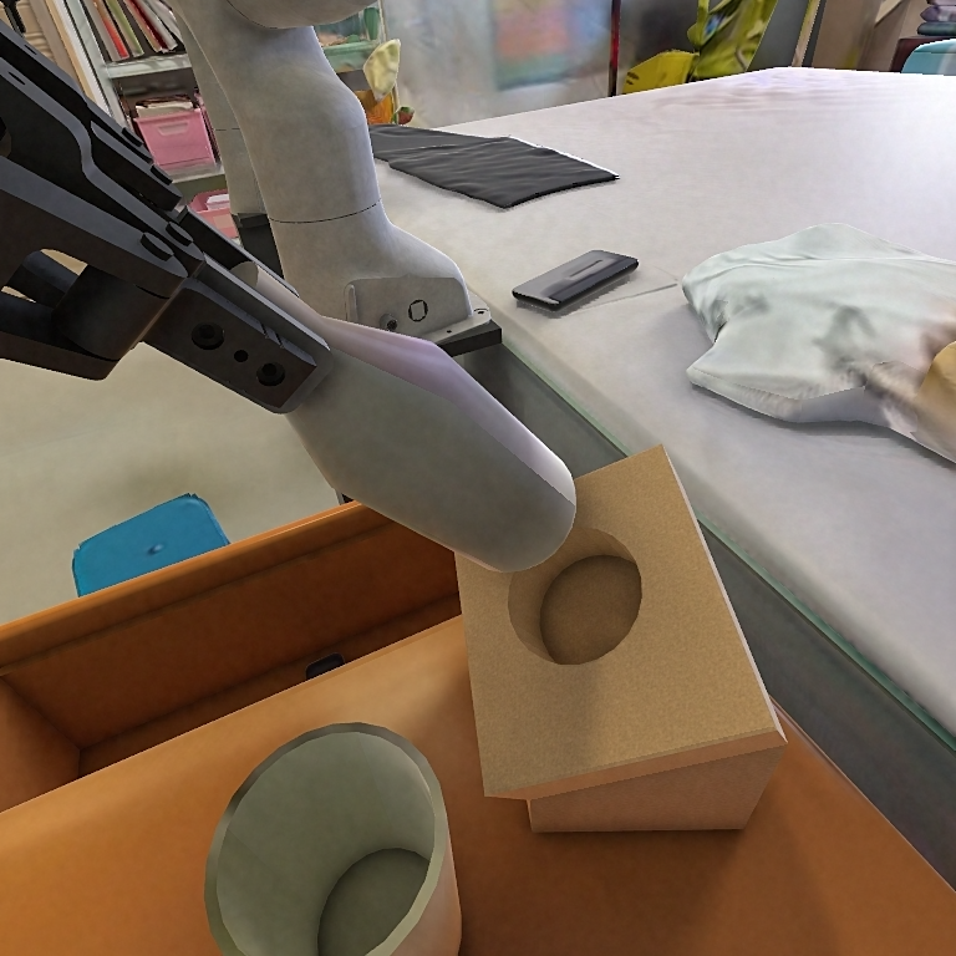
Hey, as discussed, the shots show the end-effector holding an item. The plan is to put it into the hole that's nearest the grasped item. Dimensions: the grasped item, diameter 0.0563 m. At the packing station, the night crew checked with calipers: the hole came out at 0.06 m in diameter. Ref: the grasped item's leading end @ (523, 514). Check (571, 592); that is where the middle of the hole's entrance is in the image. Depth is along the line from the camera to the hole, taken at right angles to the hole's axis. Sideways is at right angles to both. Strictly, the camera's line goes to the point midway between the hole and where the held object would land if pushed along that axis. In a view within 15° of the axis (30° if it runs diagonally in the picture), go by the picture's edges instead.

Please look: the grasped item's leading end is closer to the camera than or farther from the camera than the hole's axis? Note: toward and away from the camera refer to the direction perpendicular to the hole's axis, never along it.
Farther

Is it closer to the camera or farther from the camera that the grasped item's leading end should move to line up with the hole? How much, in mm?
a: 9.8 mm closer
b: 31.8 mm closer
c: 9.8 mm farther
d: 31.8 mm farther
b

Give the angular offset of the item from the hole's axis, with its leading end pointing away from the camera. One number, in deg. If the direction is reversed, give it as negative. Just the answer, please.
-1

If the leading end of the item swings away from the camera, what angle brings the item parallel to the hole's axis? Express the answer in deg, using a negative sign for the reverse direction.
+1
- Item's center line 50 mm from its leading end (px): (457, 467)
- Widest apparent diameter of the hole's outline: 142 px
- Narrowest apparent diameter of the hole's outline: 130 px
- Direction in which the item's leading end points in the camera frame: [0.55, 0.39, 0.74]
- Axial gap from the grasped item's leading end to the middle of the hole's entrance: 20.0 mm
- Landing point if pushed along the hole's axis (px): (541, 531)
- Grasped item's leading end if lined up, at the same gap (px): (553, 577)
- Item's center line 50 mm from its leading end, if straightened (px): (466, 460)
